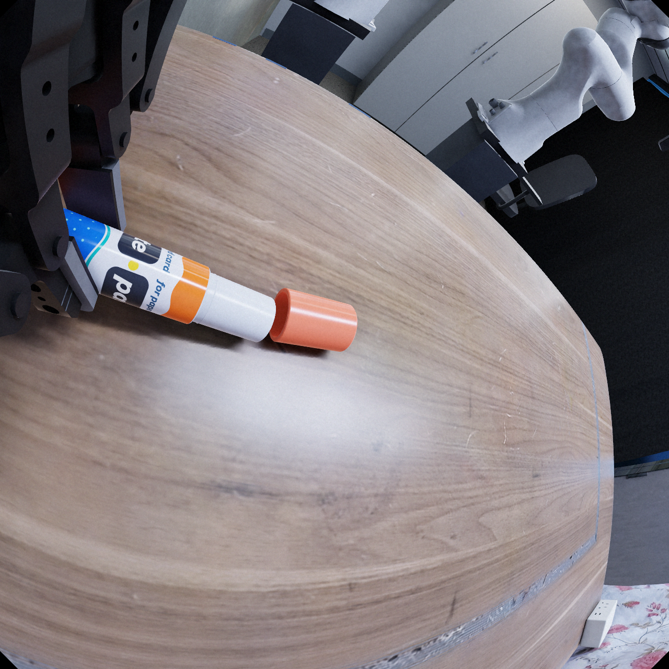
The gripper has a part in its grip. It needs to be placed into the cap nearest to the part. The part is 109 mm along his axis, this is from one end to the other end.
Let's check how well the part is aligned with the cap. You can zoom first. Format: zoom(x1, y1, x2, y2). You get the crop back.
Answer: zoom(10, 210, 290, 490)
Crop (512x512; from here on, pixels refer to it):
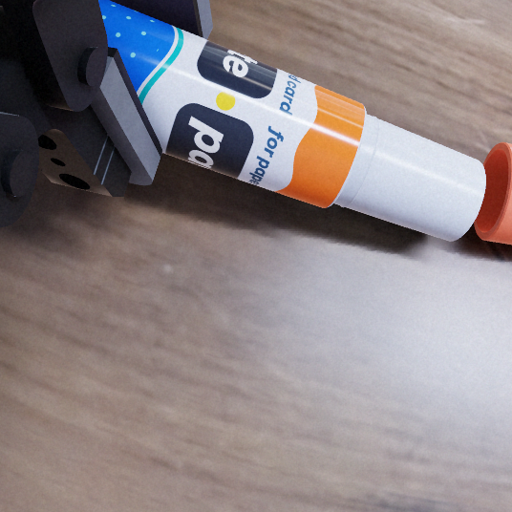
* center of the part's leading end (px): [462, 200]
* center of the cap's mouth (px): [490, 190]
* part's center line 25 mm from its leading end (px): [368, 165]
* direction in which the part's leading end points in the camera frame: [0.72, 0.28, 0.64]
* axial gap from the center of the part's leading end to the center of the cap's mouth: 7.9 mm
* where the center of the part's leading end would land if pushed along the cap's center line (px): [492, 206]
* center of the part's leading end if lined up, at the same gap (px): [461, 184]
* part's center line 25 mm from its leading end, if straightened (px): [360, 180]

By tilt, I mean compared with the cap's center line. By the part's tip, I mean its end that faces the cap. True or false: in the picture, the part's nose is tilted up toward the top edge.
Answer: False

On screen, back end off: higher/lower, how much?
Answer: Higher, 8°

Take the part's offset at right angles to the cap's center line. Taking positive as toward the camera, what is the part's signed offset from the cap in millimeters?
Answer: +3.1 mm

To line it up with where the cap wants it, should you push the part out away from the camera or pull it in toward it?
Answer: Push out

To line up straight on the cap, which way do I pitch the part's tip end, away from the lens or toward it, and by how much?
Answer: Toward the lens, 9°

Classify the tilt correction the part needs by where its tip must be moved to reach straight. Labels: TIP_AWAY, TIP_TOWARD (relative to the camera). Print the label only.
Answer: TIP_TOWARD
